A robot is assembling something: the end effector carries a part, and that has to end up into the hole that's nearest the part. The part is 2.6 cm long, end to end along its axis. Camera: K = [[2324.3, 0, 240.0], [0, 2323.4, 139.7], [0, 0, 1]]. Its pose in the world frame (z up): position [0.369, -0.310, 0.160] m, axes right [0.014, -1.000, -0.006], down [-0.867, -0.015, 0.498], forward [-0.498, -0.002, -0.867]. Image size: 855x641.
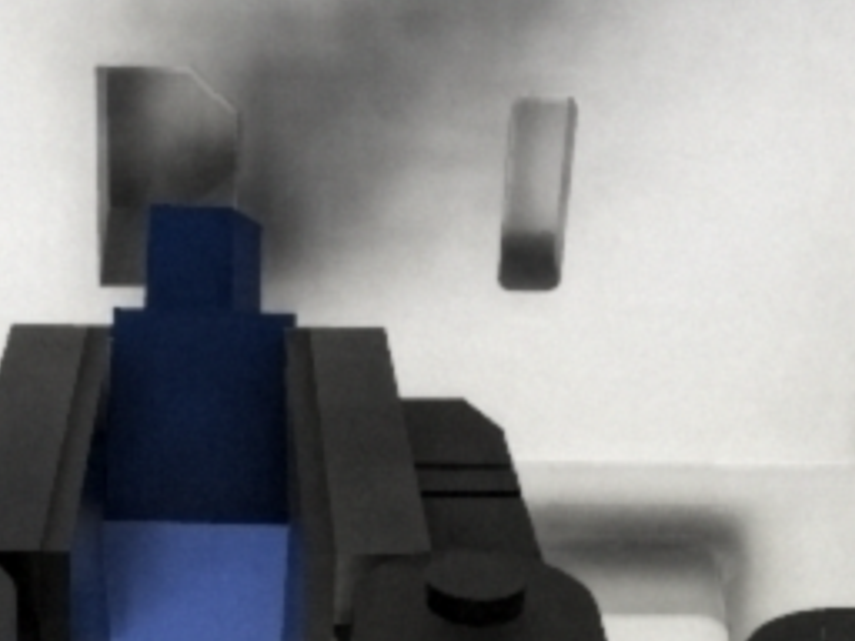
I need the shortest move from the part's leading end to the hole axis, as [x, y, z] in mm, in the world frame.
[5.3, 2.6, 0.0]
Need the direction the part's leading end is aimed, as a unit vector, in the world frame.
[0.36, 0.00, -0.93]
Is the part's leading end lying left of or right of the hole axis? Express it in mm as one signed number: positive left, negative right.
-2.9
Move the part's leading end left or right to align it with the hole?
left
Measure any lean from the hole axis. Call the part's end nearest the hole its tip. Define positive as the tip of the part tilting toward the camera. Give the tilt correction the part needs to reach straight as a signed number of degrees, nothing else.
-21.3
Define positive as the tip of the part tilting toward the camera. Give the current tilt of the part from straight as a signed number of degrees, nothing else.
21.3
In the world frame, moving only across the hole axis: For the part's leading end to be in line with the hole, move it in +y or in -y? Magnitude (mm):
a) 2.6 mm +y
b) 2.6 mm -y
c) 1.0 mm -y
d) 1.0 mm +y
a
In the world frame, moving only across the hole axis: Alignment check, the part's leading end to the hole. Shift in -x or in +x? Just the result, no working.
+x
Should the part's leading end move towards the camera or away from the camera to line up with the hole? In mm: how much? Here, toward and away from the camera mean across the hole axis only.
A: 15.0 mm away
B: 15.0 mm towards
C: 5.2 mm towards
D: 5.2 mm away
C
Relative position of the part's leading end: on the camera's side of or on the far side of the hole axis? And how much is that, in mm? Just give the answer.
5.2 mm to the far side
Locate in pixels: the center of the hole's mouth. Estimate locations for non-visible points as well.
(167, 180)
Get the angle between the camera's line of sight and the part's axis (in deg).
54.5
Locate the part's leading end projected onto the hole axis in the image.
(165, 211)
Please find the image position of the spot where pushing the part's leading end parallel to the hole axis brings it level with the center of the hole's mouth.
(202, 242)
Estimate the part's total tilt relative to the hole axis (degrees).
21.3
